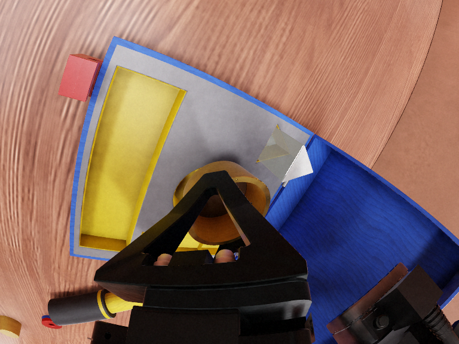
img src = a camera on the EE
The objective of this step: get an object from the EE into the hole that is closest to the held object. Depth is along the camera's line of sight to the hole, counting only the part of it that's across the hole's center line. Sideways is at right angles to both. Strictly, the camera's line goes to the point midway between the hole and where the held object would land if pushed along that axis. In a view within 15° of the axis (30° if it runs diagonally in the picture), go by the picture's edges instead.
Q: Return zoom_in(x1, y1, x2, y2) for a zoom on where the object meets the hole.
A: zoom_in(110, 90, 280, 260)
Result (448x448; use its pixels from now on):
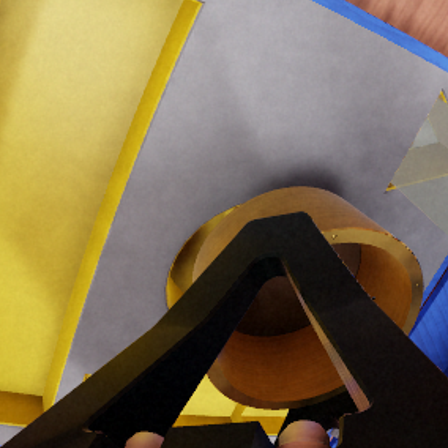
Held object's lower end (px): (282, 266)
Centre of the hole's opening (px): (258, 281)
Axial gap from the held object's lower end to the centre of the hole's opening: 17.6 mm
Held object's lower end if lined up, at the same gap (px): (278, 317)
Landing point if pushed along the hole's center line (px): (260, 232)
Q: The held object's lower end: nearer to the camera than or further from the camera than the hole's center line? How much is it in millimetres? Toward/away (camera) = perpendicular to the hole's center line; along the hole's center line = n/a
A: Nearer, 16.5 mm
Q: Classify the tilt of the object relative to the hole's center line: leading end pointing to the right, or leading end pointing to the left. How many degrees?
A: Right, 1°
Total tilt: 1°
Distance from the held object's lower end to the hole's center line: 18.3 mm
